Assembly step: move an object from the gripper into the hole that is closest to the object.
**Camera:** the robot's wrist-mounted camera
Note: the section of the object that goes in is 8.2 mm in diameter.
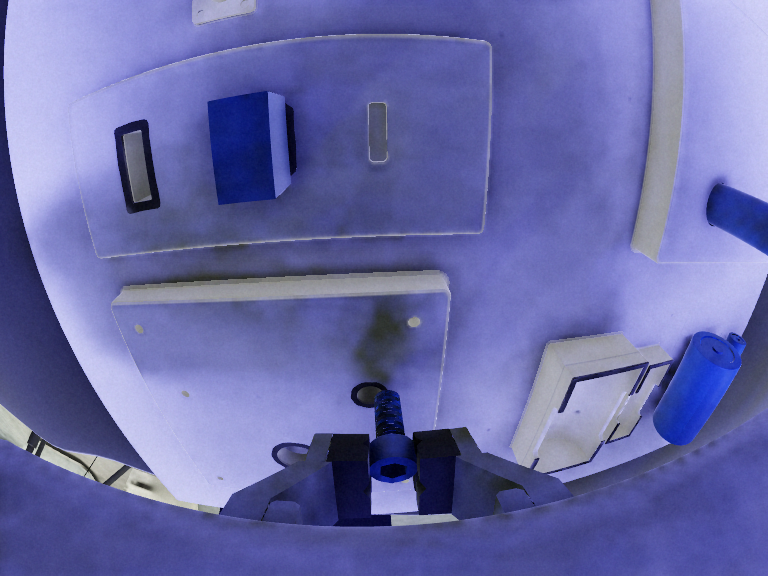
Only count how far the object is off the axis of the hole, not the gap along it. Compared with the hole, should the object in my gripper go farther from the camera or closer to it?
It should go farther from the camera.
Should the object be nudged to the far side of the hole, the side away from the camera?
Yes
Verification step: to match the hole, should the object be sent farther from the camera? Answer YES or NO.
YES
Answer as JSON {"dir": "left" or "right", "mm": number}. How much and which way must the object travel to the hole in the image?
{"dir": "left", "mm": 5.4}
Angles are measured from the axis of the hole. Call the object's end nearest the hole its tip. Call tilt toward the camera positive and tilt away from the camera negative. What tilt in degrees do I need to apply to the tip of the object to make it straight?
+2°
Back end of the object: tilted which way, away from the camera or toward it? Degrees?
Toward the camera, 2°
